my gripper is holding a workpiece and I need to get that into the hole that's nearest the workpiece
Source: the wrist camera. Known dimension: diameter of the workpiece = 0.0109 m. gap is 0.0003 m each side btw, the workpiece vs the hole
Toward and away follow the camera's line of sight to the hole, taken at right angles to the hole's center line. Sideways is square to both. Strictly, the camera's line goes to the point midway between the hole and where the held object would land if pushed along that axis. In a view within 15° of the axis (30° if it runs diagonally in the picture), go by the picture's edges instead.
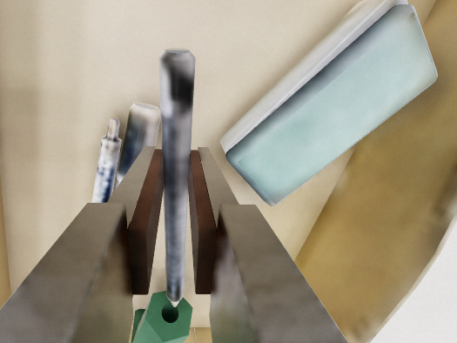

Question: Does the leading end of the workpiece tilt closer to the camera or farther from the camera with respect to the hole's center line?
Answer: farther
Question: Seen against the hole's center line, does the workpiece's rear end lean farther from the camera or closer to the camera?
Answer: closer
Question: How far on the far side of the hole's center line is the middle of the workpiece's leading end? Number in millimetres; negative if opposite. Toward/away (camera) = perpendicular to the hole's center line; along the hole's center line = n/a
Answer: +5
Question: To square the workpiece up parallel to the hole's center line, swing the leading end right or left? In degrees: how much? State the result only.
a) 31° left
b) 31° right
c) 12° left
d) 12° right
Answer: c
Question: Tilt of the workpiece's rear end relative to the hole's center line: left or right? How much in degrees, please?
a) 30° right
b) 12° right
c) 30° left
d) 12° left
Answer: d
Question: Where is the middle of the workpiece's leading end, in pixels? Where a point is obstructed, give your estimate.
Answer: (174, 306)
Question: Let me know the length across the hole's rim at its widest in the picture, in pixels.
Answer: 20 px
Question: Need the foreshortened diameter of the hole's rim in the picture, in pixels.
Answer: 17 px
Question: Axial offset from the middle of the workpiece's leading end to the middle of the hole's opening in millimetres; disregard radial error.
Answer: 1 mm
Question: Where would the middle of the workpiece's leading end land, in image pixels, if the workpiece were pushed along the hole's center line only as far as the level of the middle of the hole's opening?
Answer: (174, 307)
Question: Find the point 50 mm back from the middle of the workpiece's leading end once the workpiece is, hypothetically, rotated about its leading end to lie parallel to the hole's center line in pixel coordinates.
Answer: (199, 264)
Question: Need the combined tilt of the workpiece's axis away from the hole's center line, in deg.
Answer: 16°
